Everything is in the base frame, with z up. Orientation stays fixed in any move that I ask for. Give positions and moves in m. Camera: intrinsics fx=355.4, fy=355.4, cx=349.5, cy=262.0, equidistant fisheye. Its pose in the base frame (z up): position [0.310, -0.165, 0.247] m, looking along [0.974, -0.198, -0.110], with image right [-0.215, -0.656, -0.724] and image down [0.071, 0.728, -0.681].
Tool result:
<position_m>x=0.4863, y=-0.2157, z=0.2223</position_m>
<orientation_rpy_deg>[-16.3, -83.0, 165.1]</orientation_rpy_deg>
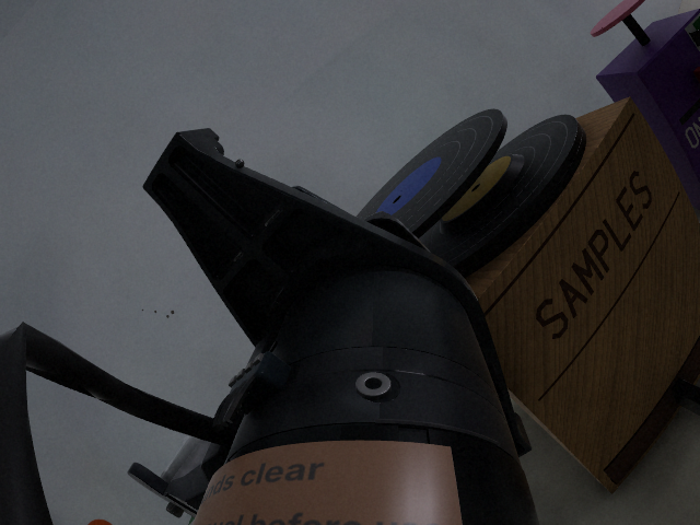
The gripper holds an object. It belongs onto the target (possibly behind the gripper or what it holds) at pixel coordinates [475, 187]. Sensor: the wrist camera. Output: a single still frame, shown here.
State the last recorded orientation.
[-16.3, -83.0, 165.1]
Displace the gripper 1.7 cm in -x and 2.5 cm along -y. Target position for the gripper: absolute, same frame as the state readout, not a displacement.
x=0.4693, y=-0.2407, z=0.2223
